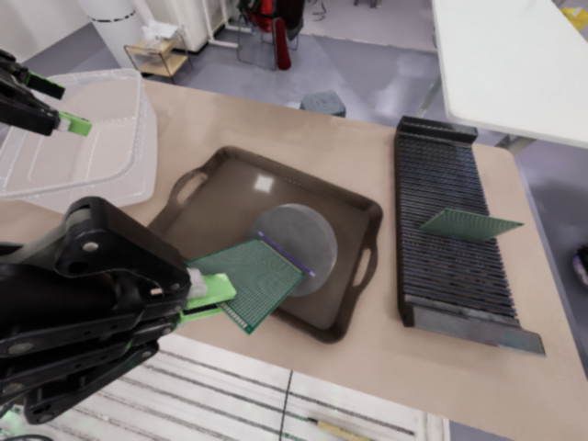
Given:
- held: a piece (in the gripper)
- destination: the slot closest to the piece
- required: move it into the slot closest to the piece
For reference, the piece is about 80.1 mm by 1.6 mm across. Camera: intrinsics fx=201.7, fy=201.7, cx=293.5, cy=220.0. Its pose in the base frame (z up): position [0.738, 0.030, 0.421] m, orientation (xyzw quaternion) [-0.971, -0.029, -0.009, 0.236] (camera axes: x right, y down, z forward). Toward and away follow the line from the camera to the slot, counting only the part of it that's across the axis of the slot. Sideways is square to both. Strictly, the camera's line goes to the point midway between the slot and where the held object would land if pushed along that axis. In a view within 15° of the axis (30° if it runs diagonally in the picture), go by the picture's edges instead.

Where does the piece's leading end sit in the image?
(281, 255)

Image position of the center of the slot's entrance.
(285, 253)

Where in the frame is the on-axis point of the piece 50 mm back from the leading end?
(260, 268)

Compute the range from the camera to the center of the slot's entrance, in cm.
27.7 cm

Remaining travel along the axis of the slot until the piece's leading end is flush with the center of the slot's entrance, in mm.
Can't tell exactly at this size: roughly 0 to 16 mm. A closer look would help.

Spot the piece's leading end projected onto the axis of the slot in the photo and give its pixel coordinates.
(281, 256)

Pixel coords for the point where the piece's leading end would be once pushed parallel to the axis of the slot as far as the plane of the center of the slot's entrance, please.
(284, 252)

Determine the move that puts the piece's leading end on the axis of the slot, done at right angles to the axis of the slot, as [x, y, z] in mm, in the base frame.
[0.9, -0.6, 0.0]

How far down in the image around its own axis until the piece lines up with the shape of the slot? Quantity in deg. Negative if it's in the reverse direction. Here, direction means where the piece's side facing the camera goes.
1

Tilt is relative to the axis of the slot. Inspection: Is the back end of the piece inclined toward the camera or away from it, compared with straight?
The back end is inclined 3° toward the camera.

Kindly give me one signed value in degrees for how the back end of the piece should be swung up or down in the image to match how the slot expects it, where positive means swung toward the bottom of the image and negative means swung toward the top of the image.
+3°
